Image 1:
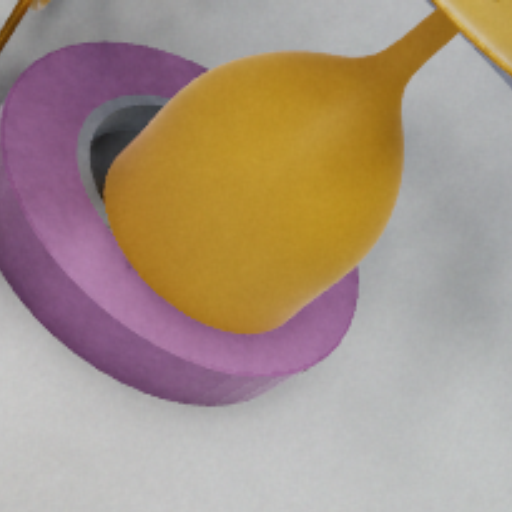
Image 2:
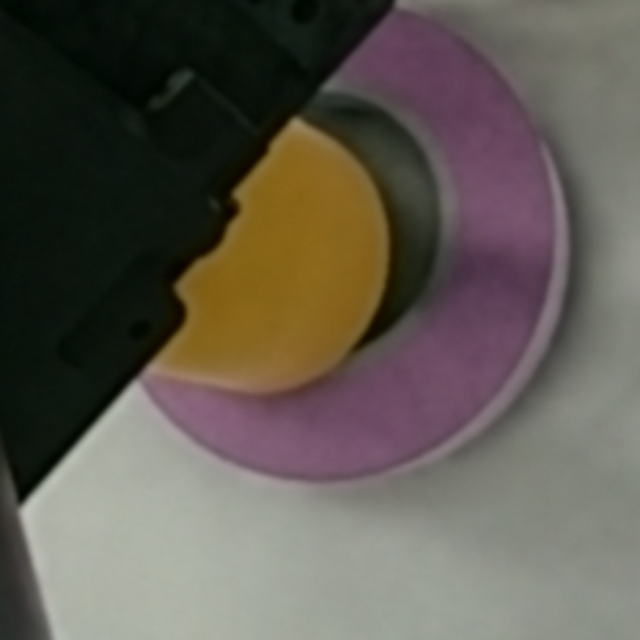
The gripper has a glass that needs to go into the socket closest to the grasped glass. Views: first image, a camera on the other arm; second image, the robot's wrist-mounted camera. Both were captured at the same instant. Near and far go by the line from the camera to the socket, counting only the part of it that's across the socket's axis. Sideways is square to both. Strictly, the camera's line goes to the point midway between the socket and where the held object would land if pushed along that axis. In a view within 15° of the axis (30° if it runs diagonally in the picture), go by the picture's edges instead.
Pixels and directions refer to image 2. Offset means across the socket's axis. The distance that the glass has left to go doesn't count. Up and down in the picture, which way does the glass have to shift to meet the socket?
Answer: Up
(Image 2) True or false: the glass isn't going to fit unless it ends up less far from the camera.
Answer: True
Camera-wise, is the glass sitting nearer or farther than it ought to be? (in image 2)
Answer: farther
